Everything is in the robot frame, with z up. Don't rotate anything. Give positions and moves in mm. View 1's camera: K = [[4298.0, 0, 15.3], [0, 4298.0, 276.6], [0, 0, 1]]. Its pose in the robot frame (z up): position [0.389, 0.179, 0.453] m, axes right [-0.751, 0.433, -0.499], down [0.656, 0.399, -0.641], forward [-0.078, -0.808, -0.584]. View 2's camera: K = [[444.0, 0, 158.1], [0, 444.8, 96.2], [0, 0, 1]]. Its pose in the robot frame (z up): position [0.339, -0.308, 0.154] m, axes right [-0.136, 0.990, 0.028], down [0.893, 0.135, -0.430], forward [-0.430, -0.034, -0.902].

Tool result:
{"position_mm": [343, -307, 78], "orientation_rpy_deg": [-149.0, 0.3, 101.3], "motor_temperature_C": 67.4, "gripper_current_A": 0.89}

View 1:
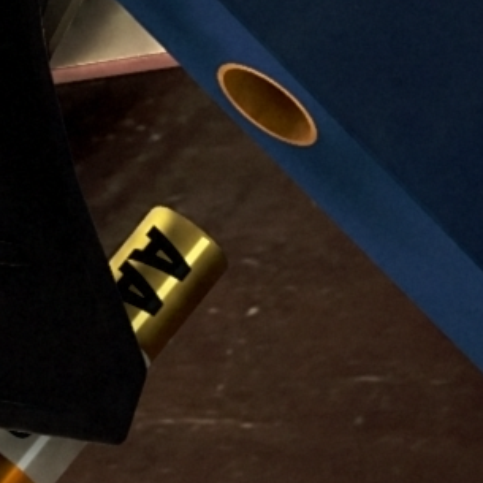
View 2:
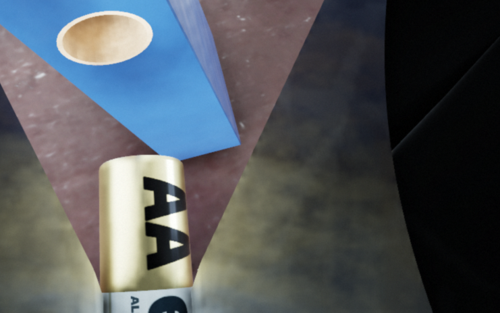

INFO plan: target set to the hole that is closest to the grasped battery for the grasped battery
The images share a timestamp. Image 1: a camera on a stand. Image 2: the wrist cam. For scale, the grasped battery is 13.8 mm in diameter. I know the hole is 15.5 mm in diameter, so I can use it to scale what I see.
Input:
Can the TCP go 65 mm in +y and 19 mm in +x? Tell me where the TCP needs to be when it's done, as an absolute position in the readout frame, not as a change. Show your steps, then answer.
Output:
Now at [343, -307, 78]
Move by [19, 65, 0]
x: 343 + 19 = 362
y: -307 + 65 = -242
z: 78 + 0 = 78
Answer: [362, -242, 78]
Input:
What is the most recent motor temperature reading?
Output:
67.4 C
